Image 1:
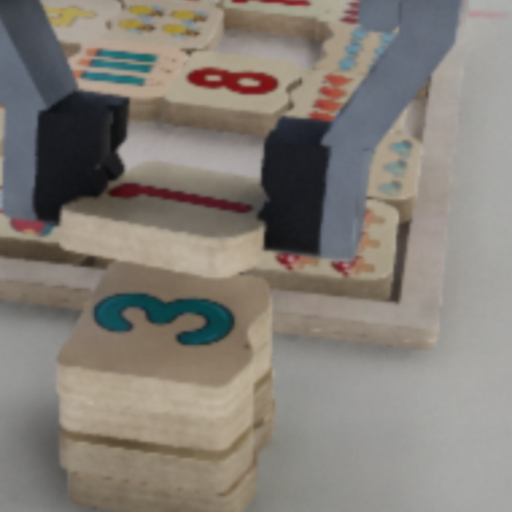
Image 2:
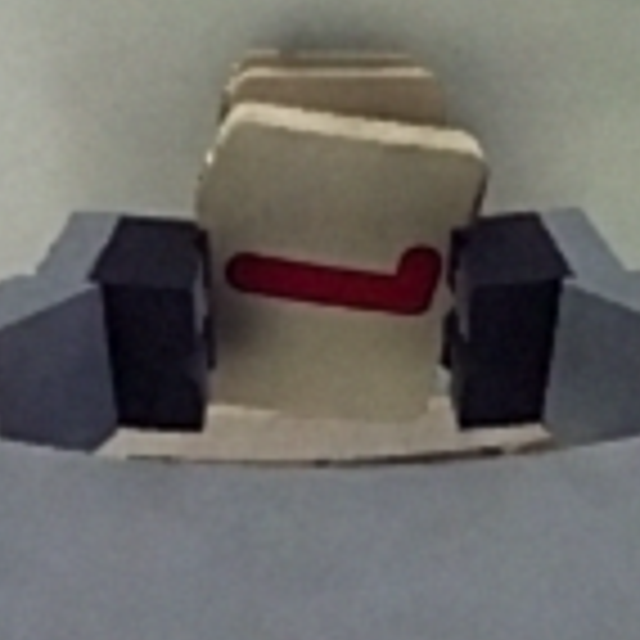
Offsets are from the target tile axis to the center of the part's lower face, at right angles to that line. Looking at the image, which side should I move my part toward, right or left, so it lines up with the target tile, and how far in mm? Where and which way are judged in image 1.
Left, 1.9 mm
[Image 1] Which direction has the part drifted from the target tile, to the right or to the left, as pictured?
It has drifted to the right.
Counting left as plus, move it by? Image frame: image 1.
1.9 mm
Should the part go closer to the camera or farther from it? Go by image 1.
Closer
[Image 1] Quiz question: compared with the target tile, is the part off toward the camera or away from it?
Away from it
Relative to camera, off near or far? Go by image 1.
Far
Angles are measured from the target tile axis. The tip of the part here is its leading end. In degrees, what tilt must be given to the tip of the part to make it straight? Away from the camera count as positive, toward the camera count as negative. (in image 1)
+10°
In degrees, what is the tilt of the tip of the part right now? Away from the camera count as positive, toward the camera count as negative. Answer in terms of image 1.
-10°
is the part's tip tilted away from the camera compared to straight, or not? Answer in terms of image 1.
no
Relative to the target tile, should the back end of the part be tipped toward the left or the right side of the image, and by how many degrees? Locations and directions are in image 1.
Toward the left side, 2 degrees
